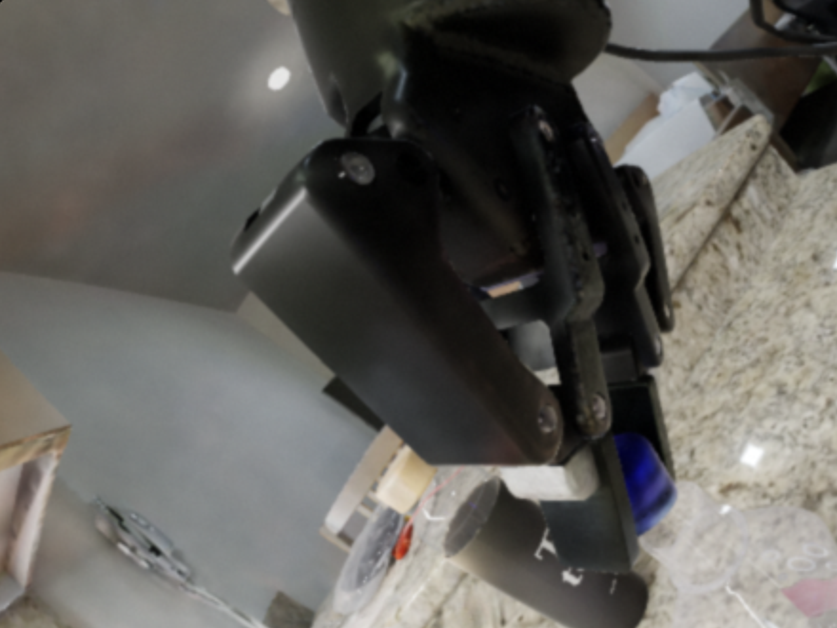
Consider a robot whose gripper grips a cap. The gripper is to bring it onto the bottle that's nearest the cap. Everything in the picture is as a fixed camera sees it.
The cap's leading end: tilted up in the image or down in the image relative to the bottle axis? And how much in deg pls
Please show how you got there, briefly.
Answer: Leading end at [630, 515]
10 mm back along its center line: [614, 487]
If it were straight, that would be at [607, 497]
The difference has a component of 12.0 px up in the image
At about 3.62 px/mm, that's 12.0 / 3.62 = 3.3 mm
Its tail end leans asin(3.3 / 10) = 19° that way, so its leading end points down in the image
So: 19° down
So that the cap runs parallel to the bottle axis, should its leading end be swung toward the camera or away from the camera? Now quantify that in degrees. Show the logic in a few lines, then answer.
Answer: If it were straight, the cap would be seen about 56° from end-on
It's seen about 67° from end-on
Its tail end leans 67 - 56 = 11° away from the camera, so its leading end points toward the camera
So: 11° away
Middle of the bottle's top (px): [669, 516]
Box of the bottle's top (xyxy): [638, 480, 703, 554]
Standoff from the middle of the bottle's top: 12.8 mm
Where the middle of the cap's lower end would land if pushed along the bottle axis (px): [658, 536]
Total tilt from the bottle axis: 22°
